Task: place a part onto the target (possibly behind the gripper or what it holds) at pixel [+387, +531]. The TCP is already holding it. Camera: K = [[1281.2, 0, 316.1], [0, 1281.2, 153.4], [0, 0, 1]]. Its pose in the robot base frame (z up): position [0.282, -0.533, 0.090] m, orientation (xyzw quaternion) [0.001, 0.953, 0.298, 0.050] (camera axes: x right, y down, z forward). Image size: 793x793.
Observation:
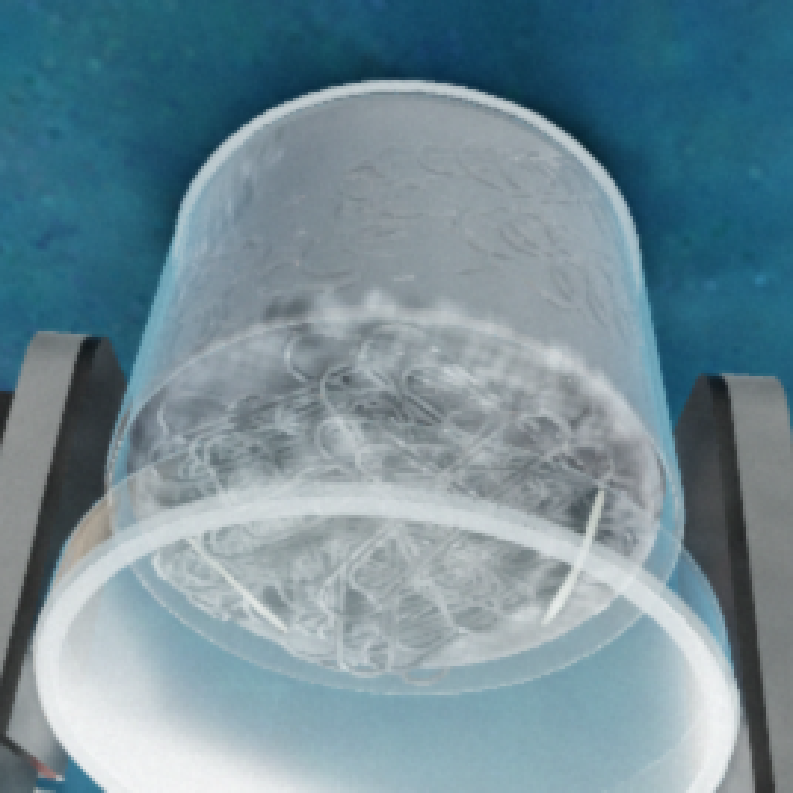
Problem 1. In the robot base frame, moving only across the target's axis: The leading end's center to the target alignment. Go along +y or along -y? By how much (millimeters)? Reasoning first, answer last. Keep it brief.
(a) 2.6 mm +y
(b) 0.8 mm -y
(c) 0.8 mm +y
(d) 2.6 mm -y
Move right ≈ 0.0 mm, along [-1.00, 0.04, 0.00]
Move to the far side ≈ 2.6 mm, along [0.04, 1.00, 0.00]
y: 0.0 × 0.04 + 2.6 × 1.0 = 2.6 mm
=> a

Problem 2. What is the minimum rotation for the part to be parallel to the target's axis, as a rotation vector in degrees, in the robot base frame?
[1, -1, 0]

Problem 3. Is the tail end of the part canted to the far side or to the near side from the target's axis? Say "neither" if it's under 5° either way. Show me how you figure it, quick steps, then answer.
If it were straight, the part would be seen about 56° from end-on
It's seen about 57° from end-on
Its tail end leans 57 - 56 = 1° to the far side, so its leading end points to the near side
=> neither

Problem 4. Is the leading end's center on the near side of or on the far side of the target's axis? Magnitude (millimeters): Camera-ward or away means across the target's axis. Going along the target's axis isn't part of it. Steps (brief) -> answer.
Leading end at (380, 651), target at (387, 531)
Gap along the axis ≈ 15.3 mm
Pushed straight on, it lands at (389, 514)
Its miss has a component of 17.2 px to the near side
Scale that way ≈ 6.62 px/mm
Offset = 17.2 / 6.62 = 2.6 mm
=> Near side, 2.6 mm

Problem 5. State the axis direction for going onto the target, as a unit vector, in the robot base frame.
[0.00, 0.00, -1.00]

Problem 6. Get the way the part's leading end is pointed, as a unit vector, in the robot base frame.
[-0.01, -0.01, -1.00]

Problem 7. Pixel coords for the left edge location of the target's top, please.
(101, 508)

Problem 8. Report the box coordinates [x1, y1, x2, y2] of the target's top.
[101, 314, 683, 699]

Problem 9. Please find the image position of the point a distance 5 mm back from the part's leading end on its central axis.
(377, 703)

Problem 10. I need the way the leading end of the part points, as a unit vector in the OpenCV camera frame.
[0.11, -0.58, 0.81]

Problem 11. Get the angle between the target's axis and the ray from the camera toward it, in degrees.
51°

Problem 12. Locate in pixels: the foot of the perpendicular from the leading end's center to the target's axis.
(379, 668)
